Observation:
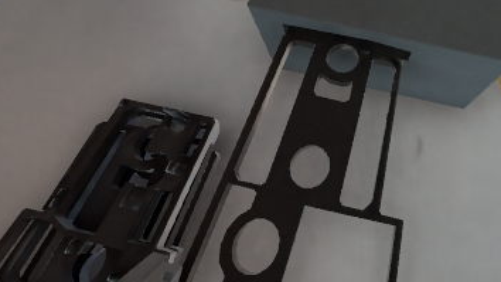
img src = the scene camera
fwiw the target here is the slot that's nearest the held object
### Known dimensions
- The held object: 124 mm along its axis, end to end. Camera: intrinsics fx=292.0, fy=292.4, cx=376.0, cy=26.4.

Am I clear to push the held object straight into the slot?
Yes. It's lined up and straight, so push it straight in.
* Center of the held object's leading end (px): [345, 42]
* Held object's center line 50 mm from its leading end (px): [290, 227]
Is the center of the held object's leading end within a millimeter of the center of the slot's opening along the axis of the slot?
Yes
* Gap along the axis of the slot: 1 mm
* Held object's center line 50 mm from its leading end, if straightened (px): [291, 227]
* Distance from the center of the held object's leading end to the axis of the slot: 0 mm
